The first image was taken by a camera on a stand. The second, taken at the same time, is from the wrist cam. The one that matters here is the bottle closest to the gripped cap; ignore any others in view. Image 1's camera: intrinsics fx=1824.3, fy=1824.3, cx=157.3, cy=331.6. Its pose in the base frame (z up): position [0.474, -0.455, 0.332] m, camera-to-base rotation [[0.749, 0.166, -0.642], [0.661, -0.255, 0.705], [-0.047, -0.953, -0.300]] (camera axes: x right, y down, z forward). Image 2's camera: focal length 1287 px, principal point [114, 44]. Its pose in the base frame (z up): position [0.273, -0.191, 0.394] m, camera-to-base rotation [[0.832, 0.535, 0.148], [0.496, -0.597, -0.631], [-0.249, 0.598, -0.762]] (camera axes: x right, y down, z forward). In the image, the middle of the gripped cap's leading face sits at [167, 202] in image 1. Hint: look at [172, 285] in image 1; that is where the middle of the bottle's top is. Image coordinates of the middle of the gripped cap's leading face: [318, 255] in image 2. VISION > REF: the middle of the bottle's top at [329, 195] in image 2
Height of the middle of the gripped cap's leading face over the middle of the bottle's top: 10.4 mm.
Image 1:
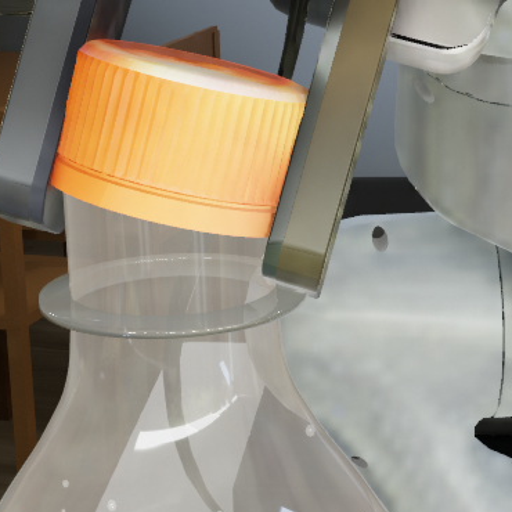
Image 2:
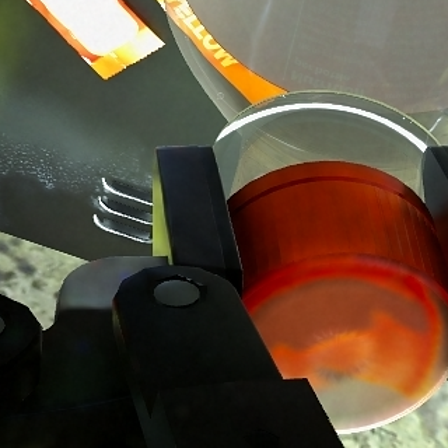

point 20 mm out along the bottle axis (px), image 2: [309, 311]
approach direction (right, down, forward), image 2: [0.25, -0.60, 0.76]
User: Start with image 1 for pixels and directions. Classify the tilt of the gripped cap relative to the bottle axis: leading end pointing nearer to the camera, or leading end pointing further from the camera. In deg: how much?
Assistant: nearer, 3.5°
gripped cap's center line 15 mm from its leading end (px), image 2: [335, 342]
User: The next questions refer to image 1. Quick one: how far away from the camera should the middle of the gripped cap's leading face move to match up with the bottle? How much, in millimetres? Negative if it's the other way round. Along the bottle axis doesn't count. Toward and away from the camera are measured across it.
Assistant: 0.4
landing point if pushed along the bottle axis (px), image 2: [328, 197]
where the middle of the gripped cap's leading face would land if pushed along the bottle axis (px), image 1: [171, 285]
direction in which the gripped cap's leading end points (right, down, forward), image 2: [0.01, -0.53, 0.85]
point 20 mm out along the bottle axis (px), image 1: [165, 123]
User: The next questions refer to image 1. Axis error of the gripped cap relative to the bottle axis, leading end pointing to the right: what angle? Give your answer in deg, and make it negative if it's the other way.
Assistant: -15.0
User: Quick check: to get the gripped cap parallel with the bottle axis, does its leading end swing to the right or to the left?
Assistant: right
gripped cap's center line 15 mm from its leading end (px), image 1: [195, 80]
